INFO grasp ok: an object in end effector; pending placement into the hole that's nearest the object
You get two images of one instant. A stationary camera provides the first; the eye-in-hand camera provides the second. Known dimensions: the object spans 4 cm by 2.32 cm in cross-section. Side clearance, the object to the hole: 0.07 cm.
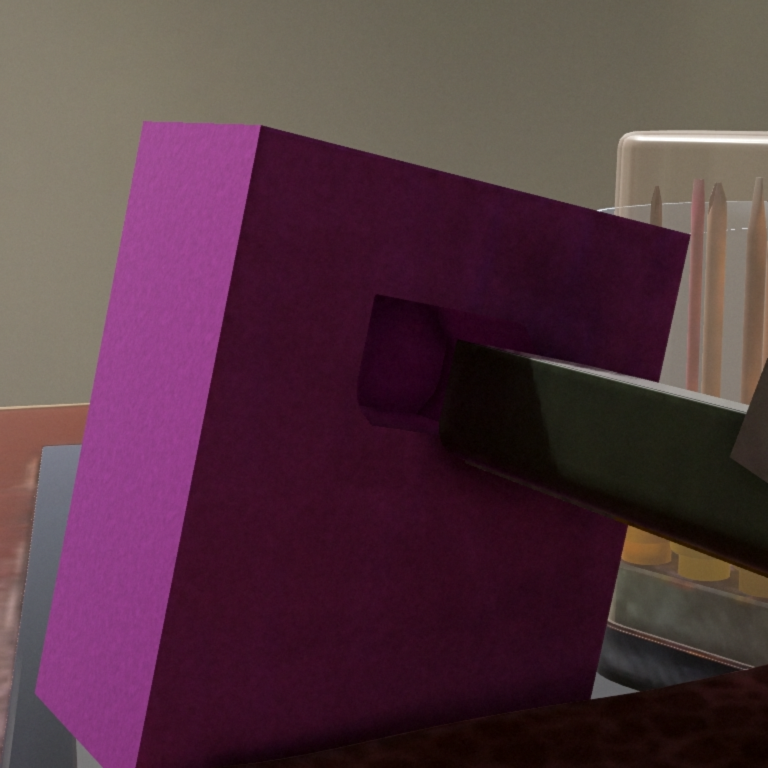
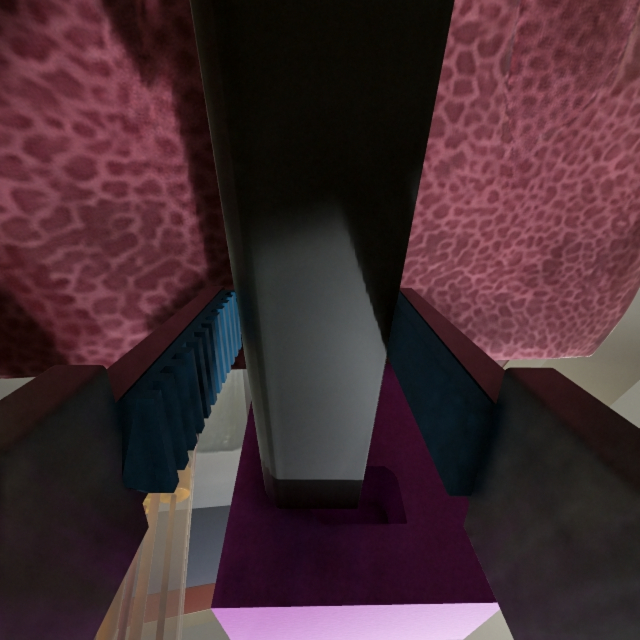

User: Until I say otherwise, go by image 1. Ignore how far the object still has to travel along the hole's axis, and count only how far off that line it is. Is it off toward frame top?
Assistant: No
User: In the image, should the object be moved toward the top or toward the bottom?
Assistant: Top
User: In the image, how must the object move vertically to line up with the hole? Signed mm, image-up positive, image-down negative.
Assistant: +3.0 mm
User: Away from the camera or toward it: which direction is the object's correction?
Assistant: Toward the camera.
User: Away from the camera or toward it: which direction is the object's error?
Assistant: Away from the camera.
